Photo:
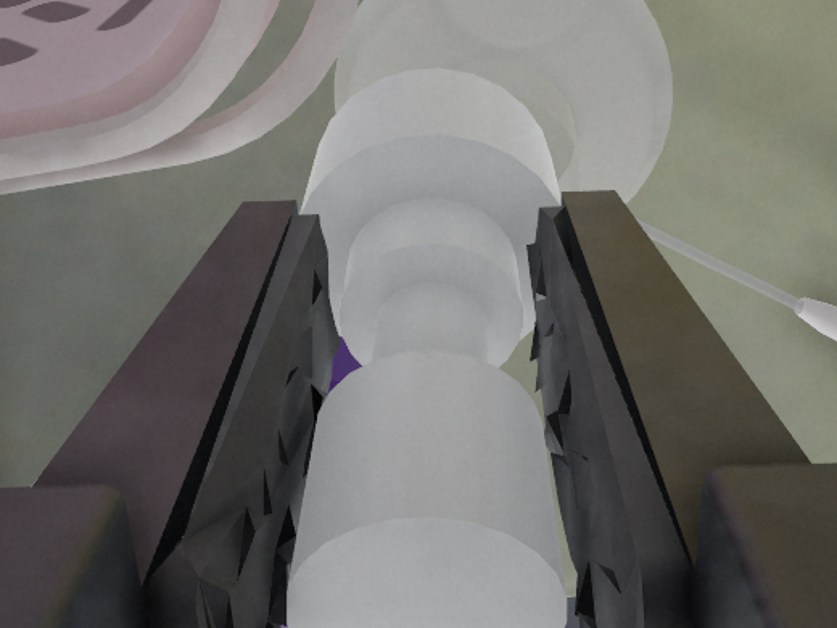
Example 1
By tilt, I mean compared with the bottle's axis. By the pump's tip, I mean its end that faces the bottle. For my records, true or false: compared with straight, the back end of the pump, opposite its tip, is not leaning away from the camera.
False
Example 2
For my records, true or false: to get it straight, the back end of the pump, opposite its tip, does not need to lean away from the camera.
True
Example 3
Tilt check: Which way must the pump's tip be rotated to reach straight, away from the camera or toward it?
The tip must be rotated 7.2° away from the camera.
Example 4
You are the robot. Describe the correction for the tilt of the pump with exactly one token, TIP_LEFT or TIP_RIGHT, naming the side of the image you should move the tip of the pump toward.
TIP_RIGHT
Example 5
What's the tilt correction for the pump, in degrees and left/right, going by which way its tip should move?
6.4° right
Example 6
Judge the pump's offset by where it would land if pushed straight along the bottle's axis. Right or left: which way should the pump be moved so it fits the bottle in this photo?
right
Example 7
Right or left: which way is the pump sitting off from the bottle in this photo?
left
